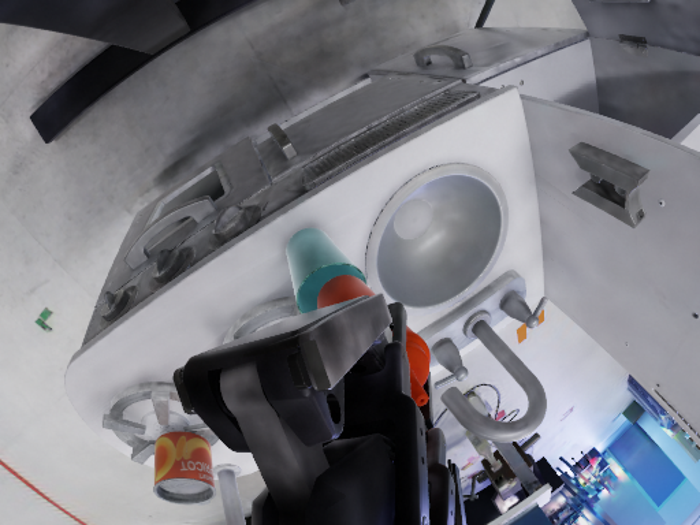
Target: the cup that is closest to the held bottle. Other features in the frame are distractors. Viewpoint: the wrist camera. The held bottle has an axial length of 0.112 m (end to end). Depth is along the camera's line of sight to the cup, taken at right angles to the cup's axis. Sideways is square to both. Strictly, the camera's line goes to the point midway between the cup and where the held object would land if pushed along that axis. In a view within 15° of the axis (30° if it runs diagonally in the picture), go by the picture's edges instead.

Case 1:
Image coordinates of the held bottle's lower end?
(343, 300)
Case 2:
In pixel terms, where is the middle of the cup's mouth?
(332, 295)
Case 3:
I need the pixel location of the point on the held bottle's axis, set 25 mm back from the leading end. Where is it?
(354, 315)
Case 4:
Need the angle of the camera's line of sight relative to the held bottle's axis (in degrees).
25.9
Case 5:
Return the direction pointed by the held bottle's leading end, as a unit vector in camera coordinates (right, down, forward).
[-0.28, -0.25, 0.93]
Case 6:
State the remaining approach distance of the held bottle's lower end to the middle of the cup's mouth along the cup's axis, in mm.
7.0 mm
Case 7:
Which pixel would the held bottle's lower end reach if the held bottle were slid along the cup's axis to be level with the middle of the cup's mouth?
(339, 294)
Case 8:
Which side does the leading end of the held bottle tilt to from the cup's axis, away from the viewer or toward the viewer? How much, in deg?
15.4° away
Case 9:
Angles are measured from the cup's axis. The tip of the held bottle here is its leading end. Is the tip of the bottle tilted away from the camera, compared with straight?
Yes
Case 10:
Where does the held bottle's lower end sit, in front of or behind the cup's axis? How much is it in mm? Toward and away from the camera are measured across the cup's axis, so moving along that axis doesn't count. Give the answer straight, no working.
2.2 mm behind
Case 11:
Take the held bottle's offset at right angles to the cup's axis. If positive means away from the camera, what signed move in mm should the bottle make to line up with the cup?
-2.2 mm
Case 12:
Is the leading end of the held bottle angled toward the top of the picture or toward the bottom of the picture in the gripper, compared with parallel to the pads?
Up
